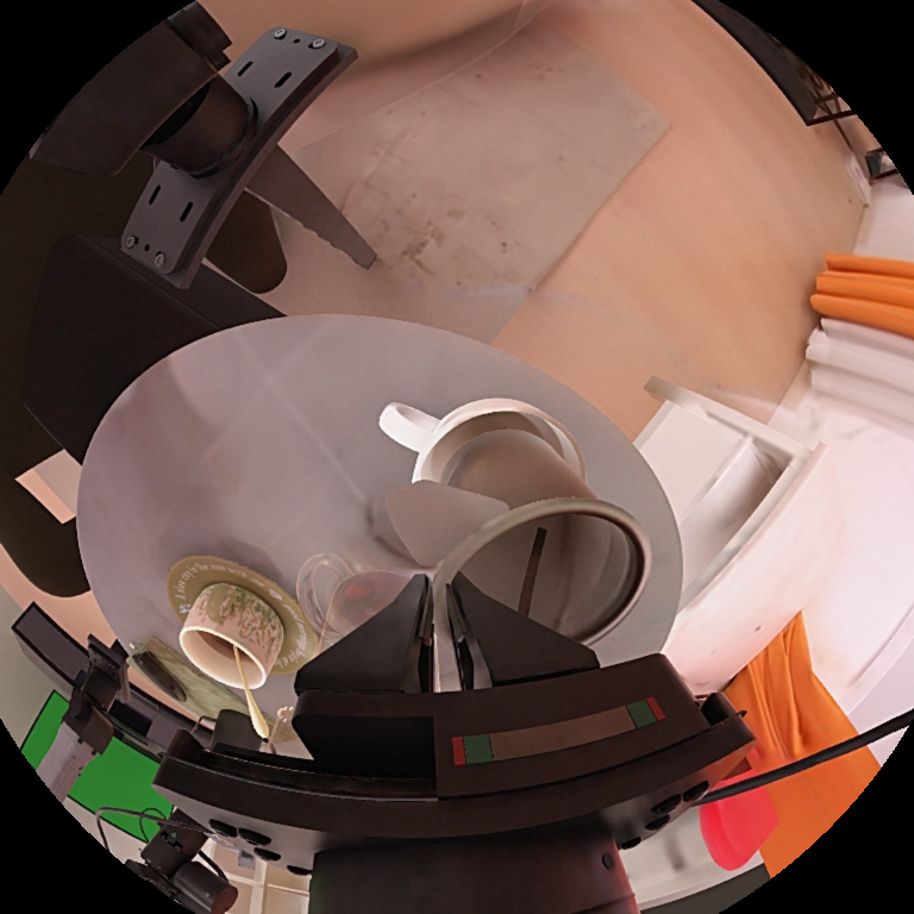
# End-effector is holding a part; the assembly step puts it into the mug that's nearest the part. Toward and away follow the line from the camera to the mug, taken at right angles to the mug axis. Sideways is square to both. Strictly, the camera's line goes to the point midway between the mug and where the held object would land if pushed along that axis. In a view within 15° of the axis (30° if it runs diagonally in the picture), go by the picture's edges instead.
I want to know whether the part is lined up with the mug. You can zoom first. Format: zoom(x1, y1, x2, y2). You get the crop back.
zoom(320, 280, 660, 620)
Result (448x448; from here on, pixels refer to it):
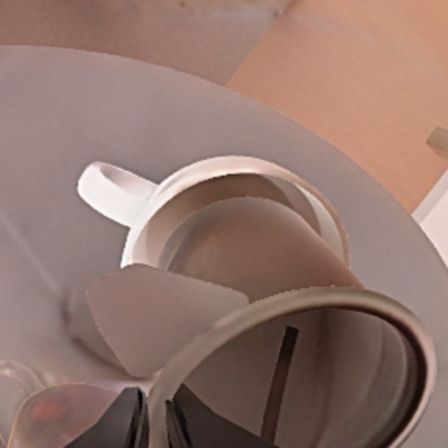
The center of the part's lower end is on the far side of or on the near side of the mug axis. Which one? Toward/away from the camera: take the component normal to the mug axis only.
near side
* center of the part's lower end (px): [240, 278]
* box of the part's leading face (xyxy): [155, 196, 321, 347]
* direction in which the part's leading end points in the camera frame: [-0.08, -0.39, 0.92]
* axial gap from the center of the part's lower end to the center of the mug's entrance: 3.6 mm
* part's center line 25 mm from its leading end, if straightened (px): [253, 309]
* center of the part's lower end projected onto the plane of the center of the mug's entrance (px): [239, 274]
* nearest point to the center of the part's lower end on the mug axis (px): [241, 287]
